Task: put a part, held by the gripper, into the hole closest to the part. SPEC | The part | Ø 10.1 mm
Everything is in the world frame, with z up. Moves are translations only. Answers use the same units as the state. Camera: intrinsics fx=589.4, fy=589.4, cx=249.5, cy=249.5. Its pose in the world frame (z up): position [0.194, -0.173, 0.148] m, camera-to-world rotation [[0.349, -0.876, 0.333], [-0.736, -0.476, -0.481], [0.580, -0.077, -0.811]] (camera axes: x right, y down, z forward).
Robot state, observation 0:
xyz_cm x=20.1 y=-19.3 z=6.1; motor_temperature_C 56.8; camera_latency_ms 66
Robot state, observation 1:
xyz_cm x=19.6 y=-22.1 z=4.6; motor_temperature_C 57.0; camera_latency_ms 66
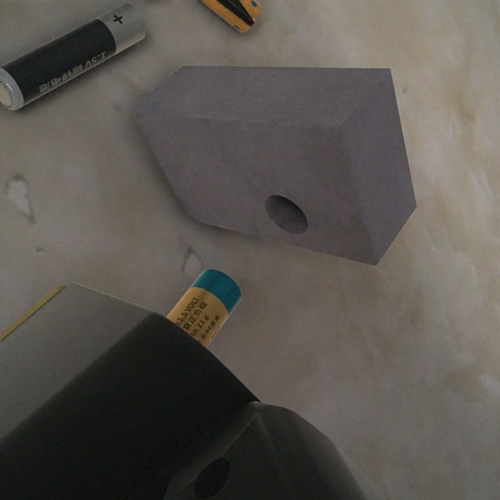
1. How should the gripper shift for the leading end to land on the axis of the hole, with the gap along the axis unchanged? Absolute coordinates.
x=19.5 y=-22.3 z=4.4

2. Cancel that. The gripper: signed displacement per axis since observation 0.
x=-0.5 y=-2.8 z=-1.5
